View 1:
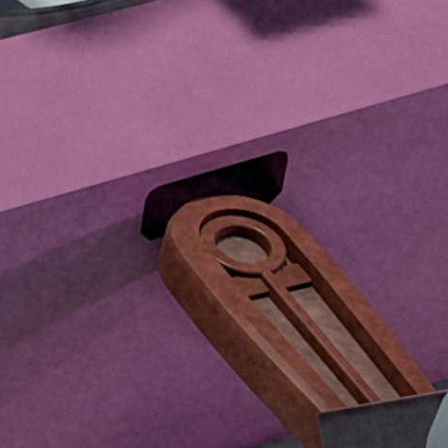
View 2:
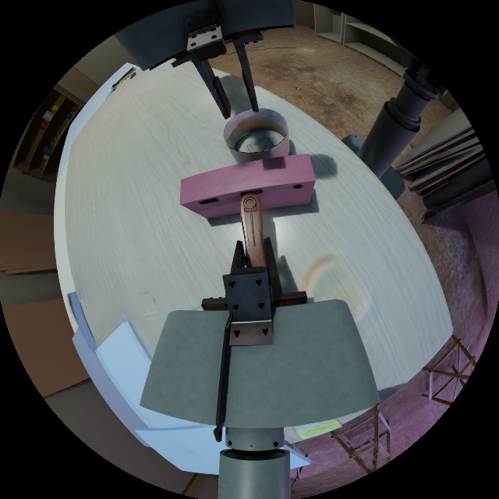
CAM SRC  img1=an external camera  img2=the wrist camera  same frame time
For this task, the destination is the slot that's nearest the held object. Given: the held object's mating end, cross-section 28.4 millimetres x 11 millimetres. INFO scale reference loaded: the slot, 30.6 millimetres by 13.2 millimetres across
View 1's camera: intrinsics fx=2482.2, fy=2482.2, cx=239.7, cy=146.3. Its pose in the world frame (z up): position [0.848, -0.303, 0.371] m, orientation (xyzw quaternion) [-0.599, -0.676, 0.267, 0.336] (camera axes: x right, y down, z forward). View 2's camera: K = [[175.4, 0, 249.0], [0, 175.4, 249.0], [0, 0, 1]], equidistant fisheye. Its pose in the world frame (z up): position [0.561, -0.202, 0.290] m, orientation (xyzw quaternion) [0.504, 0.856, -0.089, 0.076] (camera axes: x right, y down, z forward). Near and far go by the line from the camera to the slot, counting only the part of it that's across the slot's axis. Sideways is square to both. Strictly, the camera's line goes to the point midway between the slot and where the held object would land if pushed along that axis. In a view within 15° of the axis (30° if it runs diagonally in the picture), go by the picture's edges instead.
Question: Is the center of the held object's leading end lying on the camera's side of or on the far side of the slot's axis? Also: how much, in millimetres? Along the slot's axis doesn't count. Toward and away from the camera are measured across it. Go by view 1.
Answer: 0.7 mm to the far side
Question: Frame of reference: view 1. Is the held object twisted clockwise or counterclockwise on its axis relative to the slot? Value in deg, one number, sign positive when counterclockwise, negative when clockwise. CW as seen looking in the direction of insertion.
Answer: -7
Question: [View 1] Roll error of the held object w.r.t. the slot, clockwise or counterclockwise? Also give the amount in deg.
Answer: 7 deg clockwise
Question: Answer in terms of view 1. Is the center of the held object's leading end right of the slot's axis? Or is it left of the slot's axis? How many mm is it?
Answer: 4.4 mm left
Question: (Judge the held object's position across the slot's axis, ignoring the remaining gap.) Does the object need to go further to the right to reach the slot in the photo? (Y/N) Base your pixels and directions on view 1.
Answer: Y
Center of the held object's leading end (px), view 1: (198,213)
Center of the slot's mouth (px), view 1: (214,195)
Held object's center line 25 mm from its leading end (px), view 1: (270,299)
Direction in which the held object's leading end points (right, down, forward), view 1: [-0.52, -0.59, 0.61]
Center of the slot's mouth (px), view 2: (251,193)
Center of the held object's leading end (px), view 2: (249,194)
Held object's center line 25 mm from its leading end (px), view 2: (251,211)
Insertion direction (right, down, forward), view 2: [-0.09, -0.99, 0.10]
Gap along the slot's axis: 0.2 mm
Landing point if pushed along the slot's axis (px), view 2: (249,194)
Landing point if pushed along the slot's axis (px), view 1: (197,212)
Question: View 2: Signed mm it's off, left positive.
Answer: 2.7 mm
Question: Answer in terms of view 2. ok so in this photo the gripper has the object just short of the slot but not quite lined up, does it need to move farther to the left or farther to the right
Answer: farther to the right
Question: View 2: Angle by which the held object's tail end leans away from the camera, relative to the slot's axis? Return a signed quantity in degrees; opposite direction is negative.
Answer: 0
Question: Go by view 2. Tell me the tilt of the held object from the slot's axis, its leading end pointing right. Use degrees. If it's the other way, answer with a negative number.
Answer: 0
